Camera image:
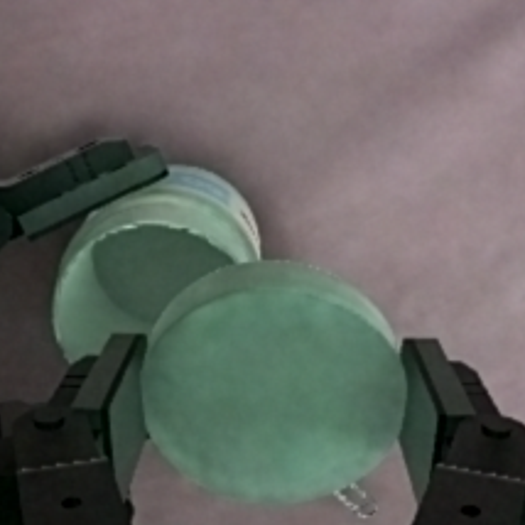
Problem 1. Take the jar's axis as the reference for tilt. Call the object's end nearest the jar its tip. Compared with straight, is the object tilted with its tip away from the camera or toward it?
It's tilted with its tip toward the camera.

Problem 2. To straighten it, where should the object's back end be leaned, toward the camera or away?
It should be leaned toward the camera.

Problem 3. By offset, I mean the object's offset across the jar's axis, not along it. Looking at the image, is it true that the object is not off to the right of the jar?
No

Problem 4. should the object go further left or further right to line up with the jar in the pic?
further left

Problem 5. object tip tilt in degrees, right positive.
3.4

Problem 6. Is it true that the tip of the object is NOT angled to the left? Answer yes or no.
yes

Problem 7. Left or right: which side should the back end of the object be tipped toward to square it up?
Right

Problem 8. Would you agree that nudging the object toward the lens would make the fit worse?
No

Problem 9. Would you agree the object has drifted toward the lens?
No
